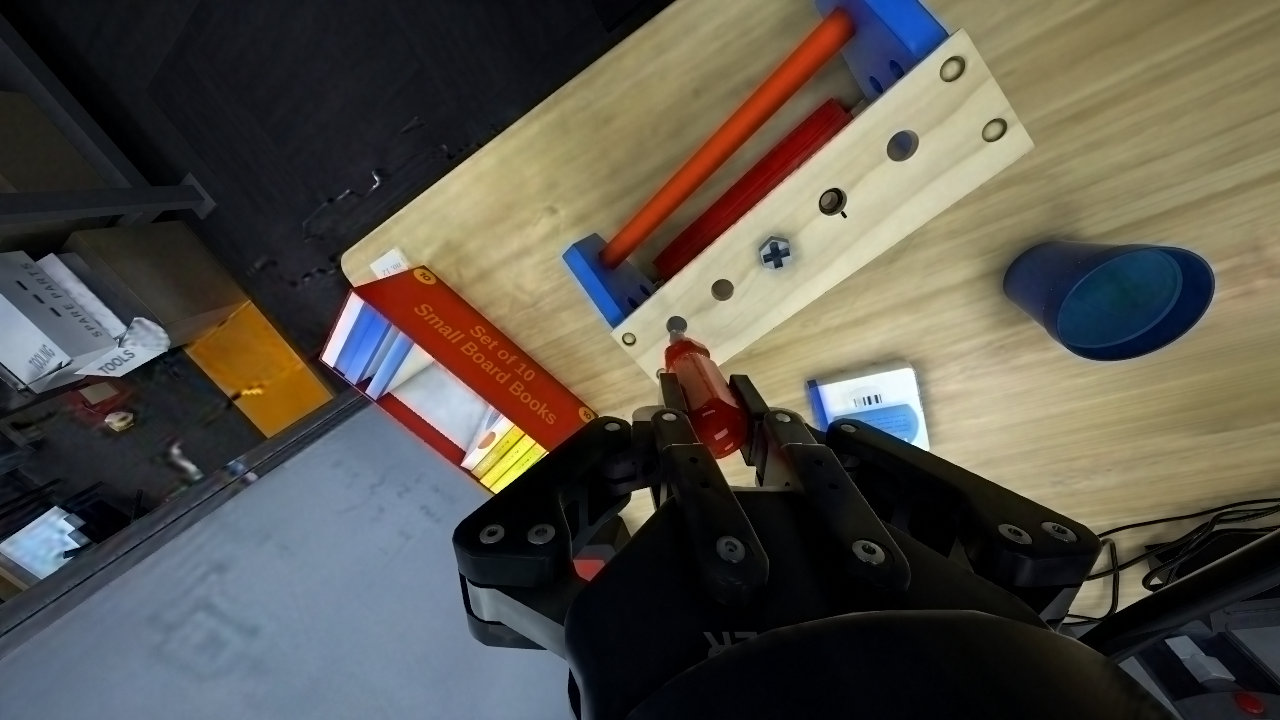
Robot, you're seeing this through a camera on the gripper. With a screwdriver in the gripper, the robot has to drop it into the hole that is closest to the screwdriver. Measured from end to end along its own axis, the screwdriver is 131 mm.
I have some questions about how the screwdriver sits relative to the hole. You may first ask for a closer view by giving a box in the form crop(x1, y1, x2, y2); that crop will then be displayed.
crop(620, 290, 720, 390)
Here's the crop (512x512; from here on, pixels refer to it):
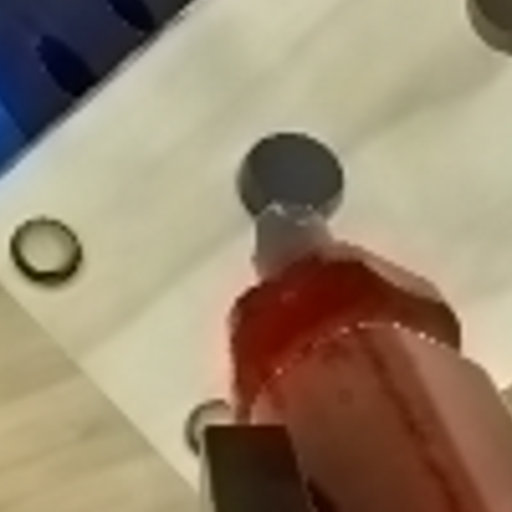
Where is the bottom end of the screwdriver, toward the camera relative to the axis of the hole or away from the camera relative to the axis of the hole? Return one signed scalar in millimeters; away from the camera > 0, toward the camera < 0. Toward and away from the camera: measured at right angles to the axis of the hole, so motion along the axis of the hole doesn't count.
-2.6
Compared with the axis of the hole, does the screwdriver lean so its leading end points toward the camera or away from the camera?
away
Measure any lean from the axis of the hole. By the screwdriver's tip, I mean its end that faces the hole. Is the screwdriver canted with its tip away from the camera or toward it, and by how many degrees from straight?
Tip away from the camera, 10.5°
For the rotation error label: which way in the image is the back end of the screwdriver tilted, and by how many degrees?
Right, 11.7°
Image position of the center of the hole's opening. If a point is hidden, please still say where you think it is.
(290, 183)
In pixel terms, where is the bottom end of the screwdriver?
(279, 216)
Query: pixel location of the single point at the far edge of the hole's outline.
(273, 229)
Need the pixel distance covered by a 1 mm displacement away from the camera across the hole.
6.7
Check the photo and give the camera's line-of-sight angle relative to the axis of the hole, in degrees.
22.5°
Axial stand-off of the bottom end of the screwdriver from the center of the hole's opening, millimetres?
18.1 mm
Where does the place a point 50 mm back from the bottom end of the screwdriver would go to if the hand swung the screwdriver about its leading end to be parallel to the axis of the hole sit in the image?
(215, 390)
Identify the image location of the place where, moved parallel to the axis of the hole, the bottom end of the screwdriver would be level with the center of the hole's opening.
(297, 167)
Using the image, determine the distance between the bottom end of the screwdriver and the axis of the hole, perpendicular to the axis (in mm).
2.6 mm
